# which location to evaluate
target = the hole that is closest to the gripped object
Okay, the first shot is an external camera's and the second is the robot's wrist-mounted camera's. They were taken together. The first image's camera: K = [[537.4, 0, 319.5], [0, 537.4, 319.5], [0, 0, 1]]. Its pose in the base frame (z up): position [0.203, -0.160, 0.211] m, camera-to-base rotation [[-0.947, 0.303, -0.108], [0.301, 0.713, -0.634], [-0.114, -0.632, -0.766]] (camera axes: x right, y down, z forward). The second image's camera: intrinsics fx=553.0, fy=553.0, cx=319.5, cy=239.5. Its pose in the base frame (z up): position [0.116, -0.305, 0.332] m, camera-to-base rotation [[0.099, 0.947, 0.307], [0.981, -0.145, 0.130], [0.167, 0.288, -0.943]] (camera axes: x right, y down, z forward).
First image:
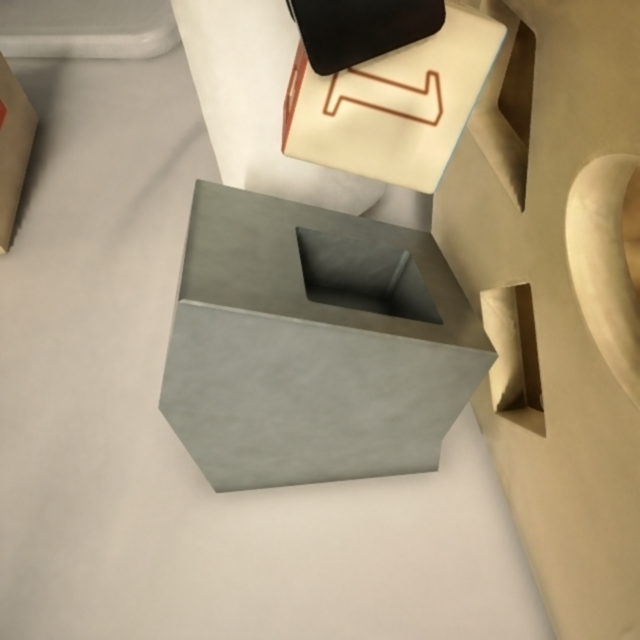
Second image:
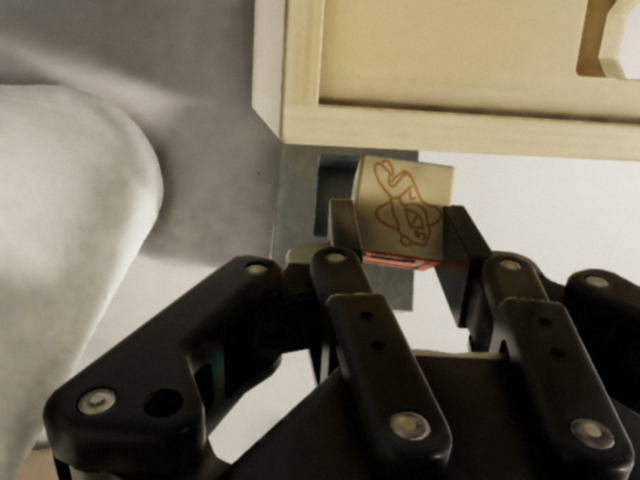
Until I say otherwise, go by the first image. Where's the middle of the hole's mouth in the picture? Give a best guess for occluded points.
[365, 272]
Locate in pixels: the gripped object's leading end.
[352, 149]
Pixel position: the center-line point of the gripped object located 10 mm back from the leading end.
[368, 100]
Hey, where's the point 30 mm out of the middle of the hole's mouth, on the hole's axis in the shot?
[409, 168]
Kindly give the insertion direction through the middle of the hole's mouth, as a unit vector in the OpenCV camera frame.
[-0.30, 0.76, 0.57]
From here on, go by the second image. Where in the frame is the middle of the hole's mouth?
[357, 196]
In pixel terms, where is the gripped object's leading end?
[389, 223]
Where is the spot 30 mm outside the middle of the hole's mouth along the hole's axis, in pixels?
[364, 178]
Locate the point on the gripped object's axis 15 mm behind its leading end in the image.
[395, 216]
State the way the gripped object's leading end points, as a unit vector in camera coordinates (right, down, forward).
[-0.01, 0.13, 0.99]
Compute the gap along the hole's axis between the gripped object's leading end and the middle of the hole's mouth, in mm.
34 mm
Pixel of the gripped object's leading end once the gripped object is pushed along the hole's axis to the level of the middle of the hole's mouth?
[378, 239]
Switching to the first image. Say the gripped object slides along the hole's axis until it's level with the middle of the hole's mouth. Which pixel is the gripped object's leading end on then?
[306, 281]
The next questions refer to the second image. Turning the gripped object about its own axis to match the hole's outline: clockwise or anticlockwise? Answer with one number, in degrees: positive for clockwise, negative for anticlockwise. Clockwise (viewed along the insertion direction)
-5
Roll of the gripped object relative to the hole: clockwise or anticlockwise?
clockwise
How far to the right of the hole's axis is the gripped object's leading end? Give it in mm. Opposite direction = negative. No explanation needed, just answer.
+9
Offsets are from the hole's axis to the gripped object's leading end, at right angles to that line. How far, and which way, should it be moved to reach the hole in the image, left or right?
9 mm left
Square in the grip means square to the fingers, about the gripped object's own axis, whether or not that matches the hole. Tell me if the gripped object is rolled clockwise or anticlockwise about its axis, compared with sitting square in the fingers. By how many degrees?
clockwise, 7°
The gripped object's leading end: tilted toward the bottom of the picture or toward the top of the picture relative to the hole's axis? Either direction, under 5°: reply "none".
none
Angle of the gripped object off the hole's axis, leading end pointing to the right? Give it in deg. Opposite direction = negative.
0
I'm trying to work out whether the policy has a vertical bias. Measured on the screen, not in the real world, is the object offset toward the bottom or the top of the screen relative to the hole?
Bottom
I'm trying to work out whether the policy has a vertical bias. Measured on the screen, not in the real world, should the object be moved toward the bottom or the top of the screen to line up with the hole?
Top
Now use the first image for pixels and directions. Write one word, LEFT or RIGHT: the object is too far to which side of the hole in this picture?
LEFT
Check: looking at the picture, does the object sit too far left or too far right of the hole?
Too far left
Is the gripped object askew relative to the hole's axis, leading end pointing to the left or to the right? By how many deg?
right, 1°
